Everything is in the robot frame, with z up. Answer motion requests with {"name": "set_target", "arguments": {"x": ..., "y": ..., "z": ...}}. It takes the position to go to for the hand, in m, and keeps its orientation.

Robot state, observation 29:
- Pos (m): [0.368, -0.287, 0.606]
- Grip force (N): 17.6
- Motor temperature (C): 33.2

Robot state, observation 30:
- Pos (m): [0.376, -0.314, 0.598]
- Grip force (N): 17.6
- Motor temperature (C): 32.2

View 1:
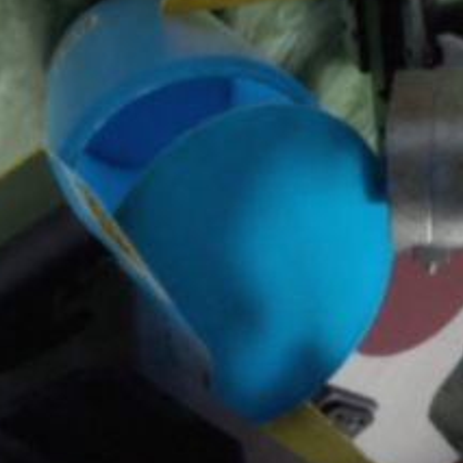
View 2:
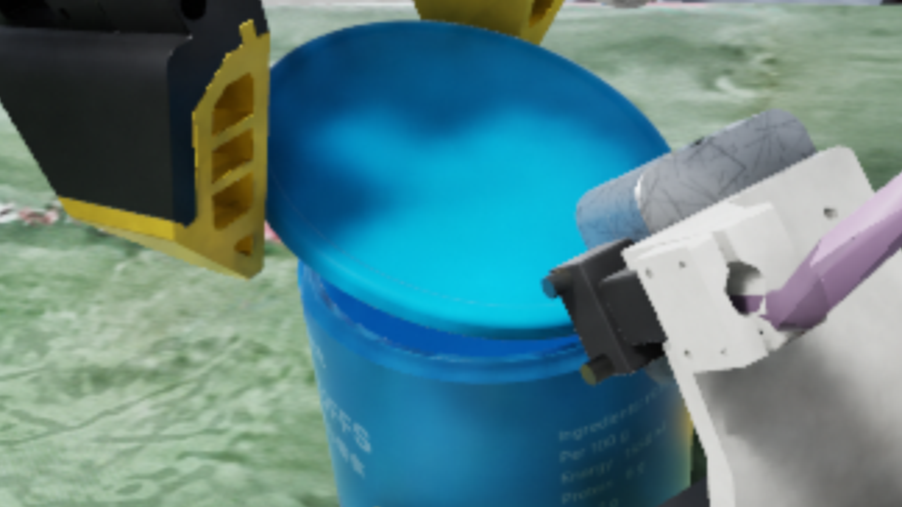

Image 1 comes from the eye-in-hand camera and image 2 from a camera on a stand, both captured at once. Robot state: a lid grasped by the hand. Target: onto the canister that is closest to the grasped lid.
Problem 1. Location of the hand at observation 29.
[0.368, -0.287, 0.606]

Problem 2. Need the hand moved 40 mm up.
{"name": "set_target", "arguments": {"x": 0.376, "y": -0.314, "z": 0.638}}

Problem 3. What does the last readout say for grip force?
17.6 N
